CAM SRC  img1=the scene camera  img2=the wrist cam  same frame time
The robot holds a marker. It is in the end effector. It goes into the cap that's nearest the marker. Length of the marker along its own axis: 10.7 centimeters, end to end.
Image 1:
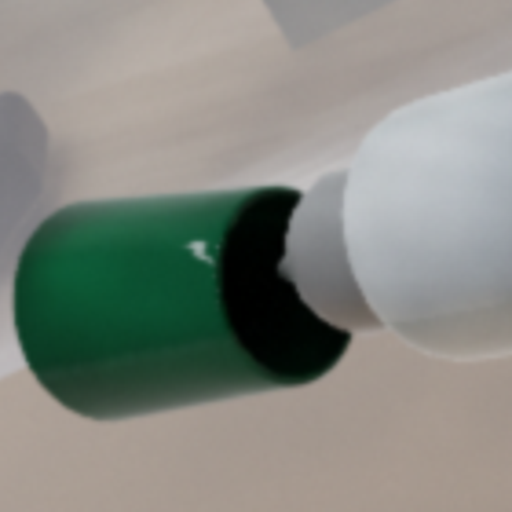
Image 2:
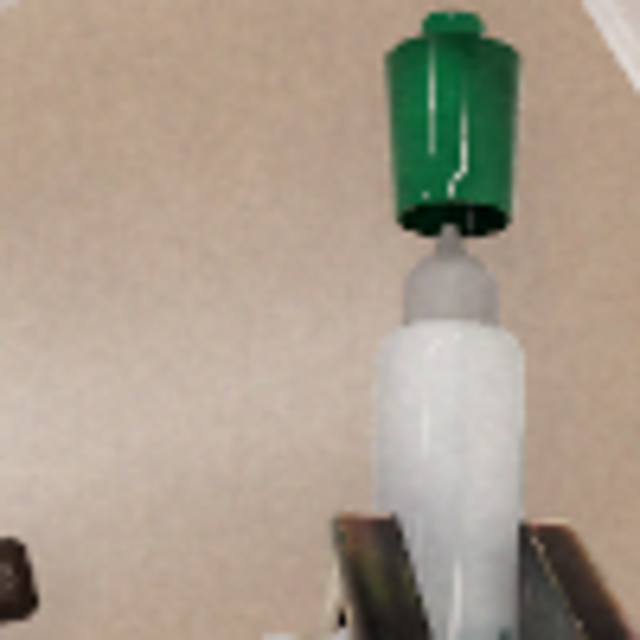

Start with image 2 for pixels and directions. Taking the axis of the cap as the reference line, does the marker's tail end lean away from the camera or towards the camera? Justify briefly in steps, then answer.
If it were straight, the marker would be seen about 71° from end-on
It's seen about 67° from end-on
Its tail end leans 71 - 67 = 4° towards the camera, so its leading end points away from the camera
Answer: towards
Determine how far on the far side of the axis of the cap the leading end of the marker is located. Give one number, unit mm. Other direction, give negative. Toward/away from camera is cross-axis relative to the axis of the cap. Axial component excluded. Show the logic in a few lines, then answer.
Image 2: leading end at (449, 224), cap at (453, 220)
Image 1: leading end at (282, 269), cap at (290, 285)
Let g be the gap along the axis, d the offset away from image 2's camera, and s the offset to the right in image 2
s ≈ -0.5 mm
In image 2 it looks 0.5 mm out along the axis: 0.94 g + 0.33 d = 0.5
In image 1 it looks -1.2 mm across the axis (down is positive): 0.7 d - 0.71 s = -1.2
Solving: g = 1.3 mm, d = -2.2 mm
Answer: -2.2
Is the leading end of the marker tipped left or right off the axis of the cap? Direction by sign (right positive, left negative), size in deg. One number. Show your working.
Leading end at (449, 224)
30 mm back along its center line: (448, 463)
If it were straight, that would be at (447, 467)
The difference has a component of 1.8 px right
At about 8.54 px/mm, that's 1.8 / 8.54 = 0.2 mm
Its tail end leans asin(0.2 / 30) = 0° that way
Answer: 0
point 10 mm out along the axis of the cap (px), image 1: (389, 272)
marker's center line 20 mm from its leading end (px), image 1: (482, 223)
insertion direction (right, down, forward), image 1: [-0.79, 0.05, 0.61]
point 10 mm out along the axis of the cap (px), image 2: (453, 298)
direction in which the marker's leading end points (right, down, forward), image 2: [0.06, -0.97, 0.25]
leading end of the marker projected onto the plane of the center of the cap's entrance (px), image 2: (450, 214)
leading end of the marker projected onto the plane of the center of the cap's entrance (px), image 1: (269, 271)
